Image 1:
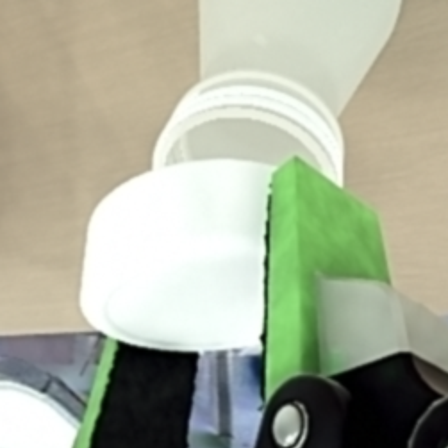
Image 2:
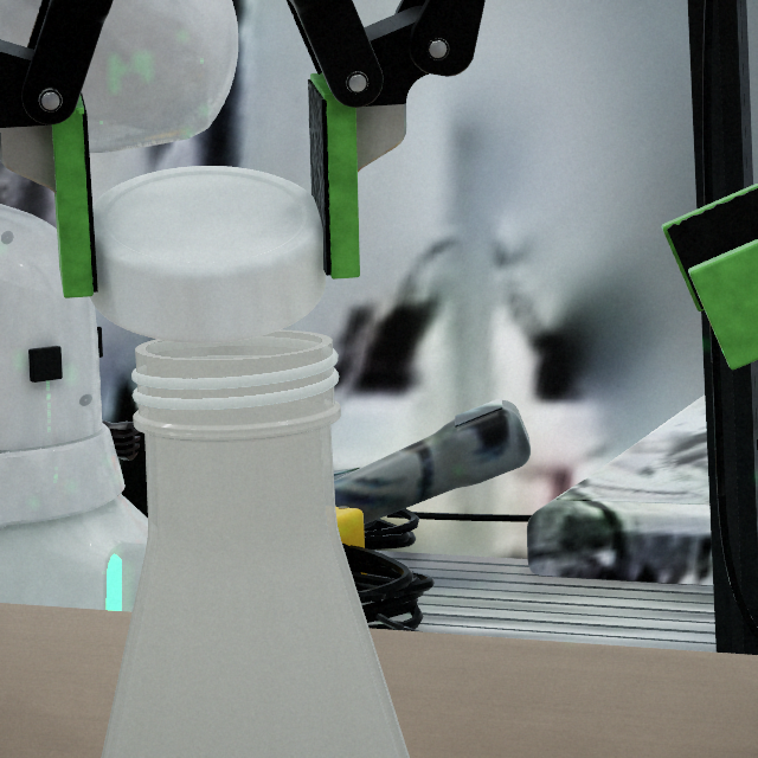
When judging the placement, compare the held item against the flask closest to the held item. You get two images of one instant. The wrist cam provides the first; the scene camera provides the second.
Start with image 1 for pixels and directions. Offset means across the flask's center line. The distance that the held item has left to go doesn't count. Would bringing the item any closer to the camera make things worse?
No
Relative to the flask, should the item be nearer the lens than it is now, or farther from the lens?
Nearer
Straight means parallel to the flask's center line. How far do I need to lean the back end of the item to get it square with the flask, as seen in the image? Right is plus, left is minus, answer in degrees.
-19°
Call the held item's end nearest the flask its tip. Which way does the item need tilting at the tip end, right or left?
Right
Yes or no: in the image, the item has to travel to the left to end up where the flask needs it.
No
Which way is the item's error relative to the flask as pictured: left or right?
Left
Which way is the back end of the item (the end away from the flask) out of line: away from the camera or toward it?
Away from the camera
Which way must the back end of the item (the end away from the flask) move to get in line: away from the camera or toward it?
Toward it
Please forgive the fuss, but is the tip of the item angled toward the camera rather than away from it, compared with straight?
Yes
